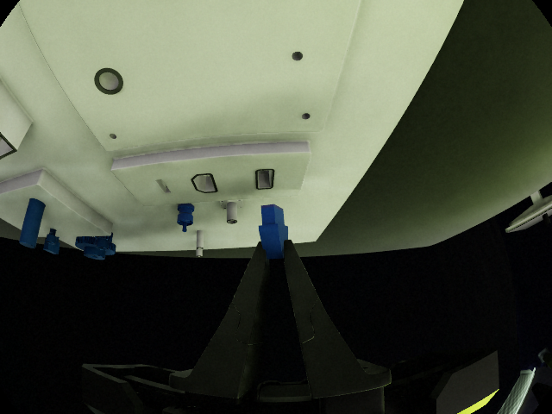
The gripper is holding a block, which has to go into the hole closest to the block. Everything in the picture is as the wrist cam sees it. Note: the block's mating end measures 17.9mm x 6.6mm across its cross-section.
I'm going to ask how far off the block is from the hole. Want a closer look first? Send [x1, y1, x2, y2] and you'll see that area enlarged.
[160, 100, 340, 280]
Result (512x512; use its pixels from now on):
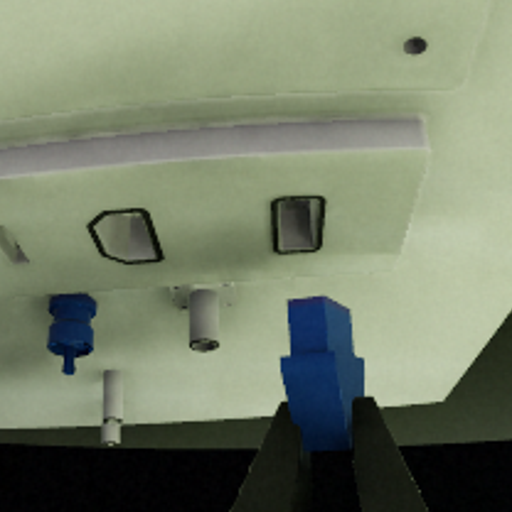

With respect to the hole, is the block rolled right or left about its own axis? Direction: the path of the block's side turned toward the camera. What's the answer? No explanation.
Left

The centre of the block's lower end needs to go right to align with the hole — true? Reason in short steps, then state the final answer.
Leading end at (320, 304), hole at (297, 226)
Gap along the axis ≈ 24.2 mm
Pushed straight in, it lands at (309, 193)
Its miss has a component of 14.3 px right
Scale that way ≈ 4.9 px/mm
Offset = 14.3 / 4.9 = 2.9 mm
=> No

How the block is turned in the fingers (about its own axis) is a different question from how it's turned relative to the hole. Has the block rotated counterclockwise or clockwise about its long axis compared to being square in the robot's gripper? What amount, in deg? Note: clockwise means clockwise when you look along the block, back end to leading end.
Counterclockwise, 12 degrees

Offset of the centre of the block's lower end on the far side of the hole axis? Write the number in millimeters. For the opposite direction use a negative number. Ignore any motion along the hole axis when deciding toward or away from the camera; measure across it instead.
-12.0

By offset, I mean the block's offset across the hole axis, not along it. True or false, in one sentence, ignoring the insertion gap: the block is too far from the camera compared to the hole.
False, it is not too far from the camera.

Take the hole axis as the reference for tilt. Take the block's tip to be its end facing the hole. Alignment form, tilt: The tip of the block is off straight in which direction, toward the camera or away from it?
The tip is off straight by 15° toward the camera.

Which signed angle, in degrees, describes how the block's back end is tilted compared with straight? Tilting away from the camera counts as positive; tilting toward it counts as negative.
+15°

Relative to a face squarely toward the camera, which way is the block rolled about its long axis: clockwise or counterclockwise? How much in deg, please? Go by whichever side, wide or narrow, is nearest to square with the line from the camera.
Counterclockwise, 16 degrees
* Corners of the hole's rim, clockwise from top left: (279, 202), (317, 200), (313, 248), (280, 250)
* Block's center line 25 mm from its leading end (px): (331, 444)
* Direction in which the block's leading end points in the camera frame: [-0.08, -0.98, 0.16]
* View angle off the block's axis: 81 degrees
